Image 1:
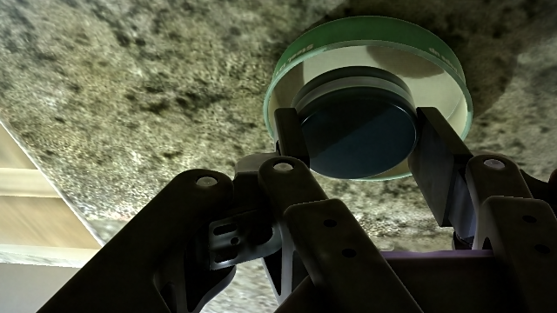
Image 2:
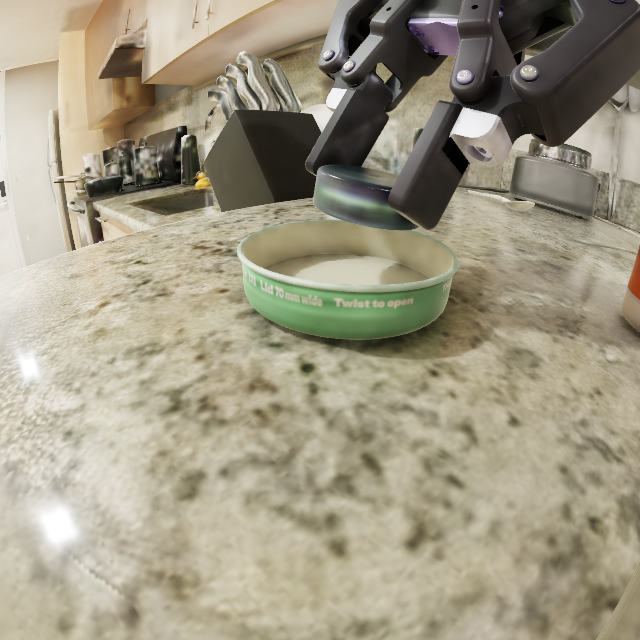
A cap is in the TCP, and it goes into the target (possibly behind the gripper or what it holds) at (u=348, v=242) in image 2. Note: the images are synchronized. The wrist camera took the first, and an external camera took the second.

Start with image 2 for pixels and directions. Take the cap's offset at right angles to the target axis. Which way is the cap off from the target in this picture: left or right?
right

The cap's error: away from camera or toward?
Away from the camera.

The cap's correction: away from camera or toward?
Toward the camera.

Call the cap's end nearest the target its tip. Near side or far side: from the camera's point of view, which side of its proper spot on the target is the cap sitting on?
Far side

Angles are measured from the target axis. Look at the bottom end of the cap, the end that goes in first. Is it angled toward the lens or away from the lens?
away

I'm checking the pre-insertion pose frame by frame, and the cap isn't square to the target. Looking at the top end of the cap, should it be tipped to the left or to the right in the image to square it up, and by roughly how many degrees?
To the left, about 7.3°

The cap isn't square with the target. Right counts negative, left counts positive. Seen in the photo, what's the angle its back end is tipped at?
-7.3°
